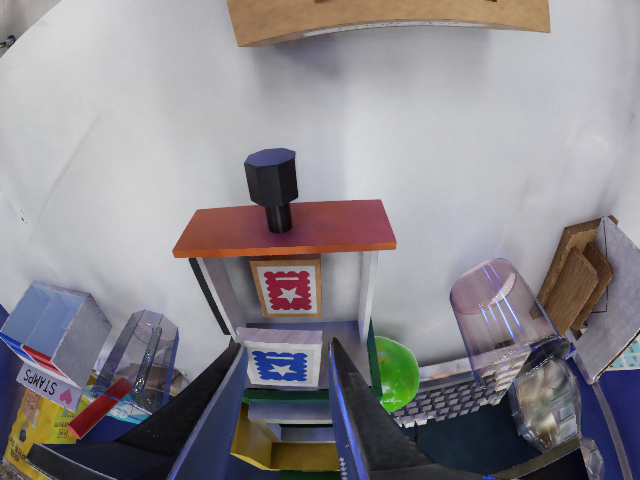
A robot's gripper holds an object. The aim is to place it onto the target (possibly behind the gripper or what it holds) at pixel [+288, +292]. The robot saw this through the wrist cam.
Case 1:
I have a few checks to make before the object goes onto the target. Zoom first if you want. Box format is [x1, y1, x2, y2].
[180, 240, 370, 430]
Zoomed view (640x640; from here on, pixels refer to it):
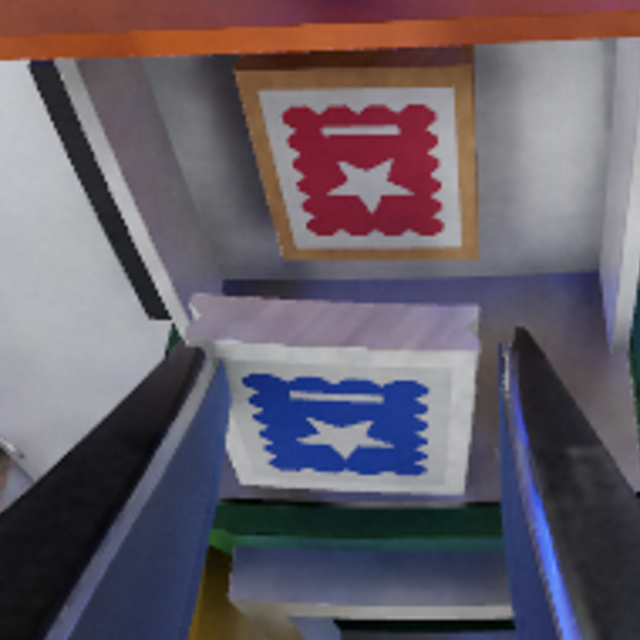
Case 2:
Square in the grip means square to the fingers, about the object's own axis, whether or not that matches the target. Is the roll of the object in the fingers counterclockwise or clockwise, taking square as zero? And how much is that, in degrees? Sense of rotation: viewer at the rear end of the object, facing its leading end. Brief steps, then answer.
Across its leading end, its midline runs from (221,381) to (470,391)
Square in the fingers, that would run from (221,382) to (470,390)
So it's rolled about 1° clockwise
=> clockwise, 1°
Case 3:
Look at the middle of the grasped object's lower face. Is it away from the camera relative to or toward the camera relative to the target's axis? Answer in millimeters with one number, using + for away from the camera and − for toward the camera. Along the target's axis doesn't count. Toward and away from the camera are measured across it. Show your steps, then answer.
Leading end at (344,388), target at (365,175)
Gap along the axis ≈ 32.2 mm
Pushed straight on, it lands at (361,196)
Its miss has a component of 21.5 px away from the camera
Scale that way ≈ 4.49 px/mm
Offset = 21.5 / 4.49 = 4.8 mm
=> 4.8
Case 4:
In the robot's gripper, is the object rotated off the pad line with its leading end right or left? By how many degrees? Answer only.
0°
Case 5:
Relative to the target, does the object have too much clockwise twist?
Yes.
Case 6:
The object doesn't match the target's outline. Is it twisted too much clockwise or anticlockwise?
clockwise
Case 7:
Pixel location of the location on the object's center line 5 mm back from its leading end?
(342,423)
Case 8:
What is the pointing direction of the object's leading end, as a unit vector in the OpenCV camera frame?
[-0.02, -0.63, 0.78]
